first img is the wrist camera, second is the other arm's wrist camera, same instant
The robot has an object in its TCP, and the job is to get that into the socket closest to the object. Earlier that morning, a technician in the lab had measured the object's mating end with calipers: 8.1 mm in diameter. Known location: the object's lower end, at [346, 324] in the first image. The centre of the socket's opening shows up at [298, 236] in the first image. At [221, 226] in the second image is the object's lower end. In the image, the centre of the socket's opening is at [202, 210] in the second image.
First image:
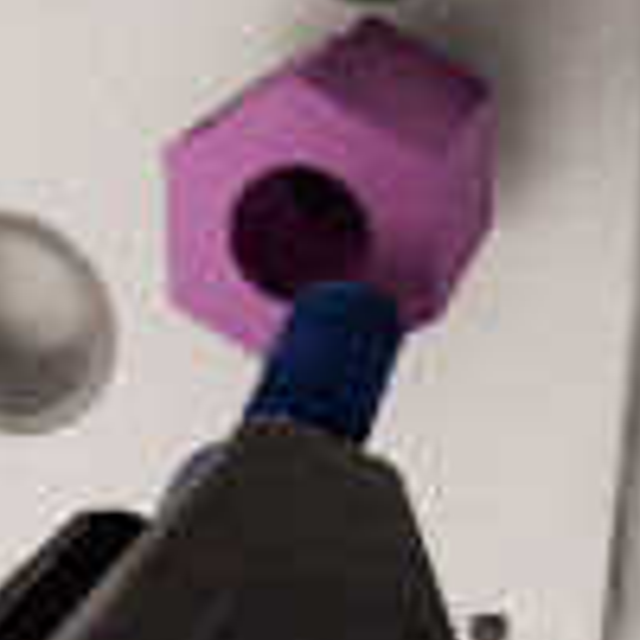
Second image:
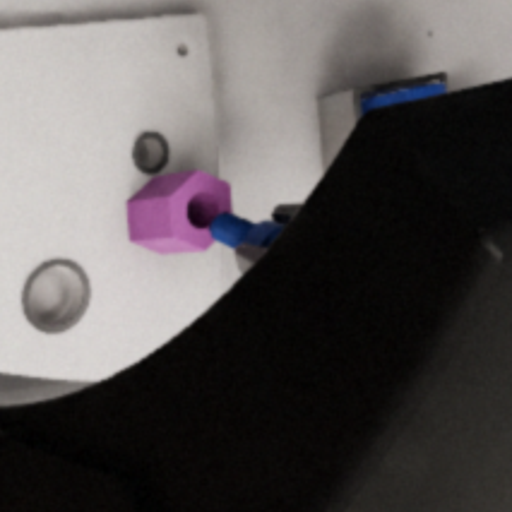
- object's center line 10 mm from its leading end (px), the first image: [311, 413]
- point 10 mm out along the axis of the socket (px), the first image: [260, 279]
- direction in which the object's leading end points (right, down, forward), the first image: [0.29, -0.49, 0.82]
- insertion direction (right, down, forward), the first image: [0.30, -0.23, 0.93]
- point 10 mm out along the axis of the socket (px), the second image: [222, 207]
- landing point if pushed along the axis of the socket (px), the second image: [216, 226]
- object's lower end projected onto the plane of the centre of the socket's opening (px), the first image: [355, 312]

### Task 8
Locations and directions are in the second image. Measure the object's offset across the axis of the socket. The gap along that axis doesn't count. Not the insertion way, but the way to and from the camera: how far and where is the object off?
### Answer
4 mm too far from the camera

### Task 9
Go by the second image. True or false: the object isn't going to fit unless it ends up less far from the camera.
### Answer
True

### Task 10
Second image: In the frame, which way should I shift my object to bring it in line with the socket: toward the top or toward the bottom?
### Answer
top
